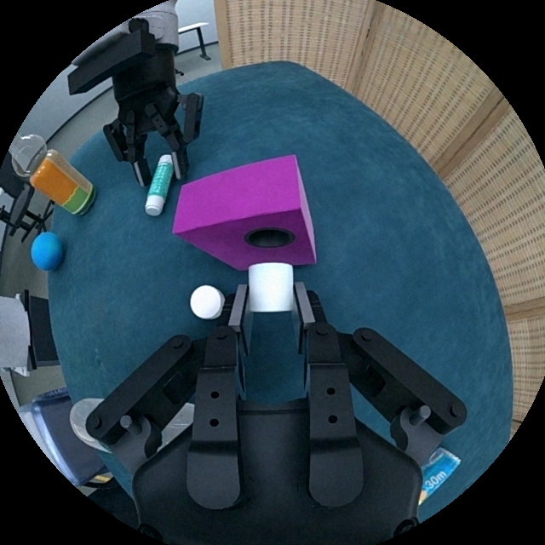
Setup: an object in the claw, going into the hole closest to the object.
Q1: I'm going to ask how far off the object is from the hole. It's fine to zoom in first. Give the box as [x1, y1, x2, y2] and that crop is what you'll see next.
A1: [210, 200, 340, 330]
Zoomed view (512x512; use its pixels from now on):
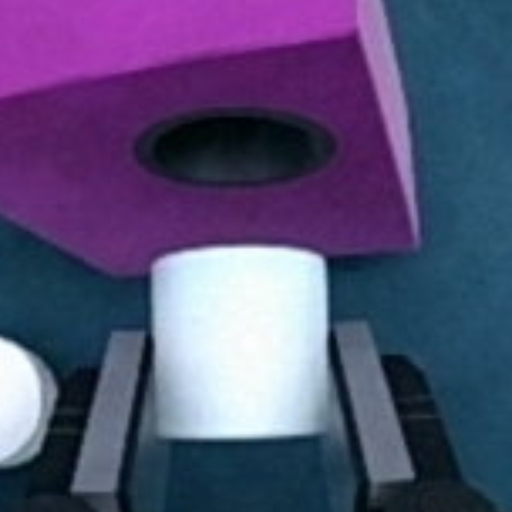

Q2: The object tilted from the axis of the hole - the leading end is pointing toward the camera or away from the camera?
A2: toward

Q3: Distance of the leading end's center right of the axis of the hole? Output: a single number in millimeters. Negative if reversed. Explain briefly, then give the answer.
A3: Leading end at (238, 264), hole at (234, 152)
Gap along the axis ≈ 18.7 mm
Pushed straight in, it lands at (236, 148)
Its miss has a component of 1.7 px right
Scale that way ≈ 6.48 px/mm
Offset = 1.7 / 6.48 = 0.3 mm
So: 0.3

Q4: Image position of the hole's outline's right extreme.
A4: (317, 151)

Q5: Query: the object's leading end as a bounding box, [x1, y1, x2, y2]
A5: [152, 246, 324, 279]

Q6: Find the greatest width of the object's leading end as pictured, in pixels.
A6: 171

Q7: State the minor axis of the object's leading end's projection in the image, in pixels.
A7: 33

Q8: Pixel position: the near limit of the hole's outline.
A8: (233, 116)

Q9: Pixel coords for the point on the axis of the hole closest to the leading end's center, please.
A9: (236, 267)

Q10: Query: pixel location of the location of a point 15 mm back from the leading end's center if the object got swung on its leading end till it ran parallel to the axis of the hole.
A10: (240, 366)

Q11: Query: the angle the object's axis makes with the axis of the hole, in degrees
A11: 4

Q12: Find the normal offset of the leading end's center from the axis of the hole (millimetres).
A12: 1.6
